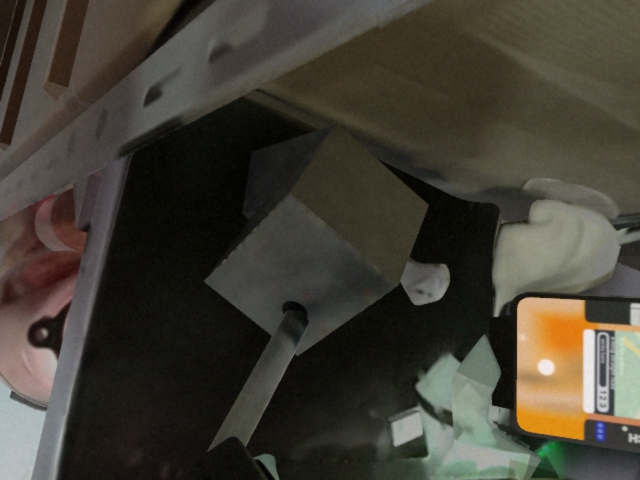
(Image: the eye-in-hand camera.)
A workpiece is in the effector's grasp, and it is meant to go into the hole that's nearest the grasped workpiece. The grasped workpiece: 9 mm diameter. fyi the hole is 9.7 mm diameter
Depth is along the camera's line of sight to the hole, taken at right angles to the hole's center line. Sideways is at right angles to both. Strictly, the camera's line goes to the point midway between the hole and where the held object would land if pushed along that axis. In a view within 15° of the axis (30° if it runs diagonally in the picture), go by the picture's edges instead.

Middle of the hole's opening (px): [294, 311]
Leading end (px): [299, 314]
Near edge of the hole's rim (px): [299, 303]
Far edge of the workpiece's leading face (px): [296, 320]
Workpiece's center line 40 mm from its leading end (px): [246, 412]
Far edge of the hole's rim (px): [290, 319]
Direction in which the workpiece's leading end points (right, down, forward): [0.38, -0.66, 0.64]
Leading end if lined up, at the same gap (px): [292, 315]
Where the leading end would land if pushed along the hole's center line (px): [301, 311]

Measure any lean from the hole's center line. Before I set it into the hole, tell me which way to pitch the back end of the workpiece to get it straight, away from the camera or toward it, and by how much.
Toward the camera by 7°

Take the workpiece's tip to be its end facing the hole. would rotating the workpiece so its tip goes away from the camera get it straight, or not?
yes

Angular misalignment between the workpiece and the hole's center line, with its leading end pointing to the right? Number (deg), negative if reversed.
0

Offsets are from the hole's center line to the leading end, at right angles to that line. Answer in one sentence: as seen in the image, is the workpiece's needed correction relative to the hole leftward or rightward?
Its needed correction is leftward.

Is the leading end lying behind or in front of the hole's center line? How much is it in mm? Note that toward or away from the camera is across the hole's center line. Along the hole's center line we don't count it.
In front, 1.9 mm
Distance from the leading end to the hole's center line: 2.7 mm
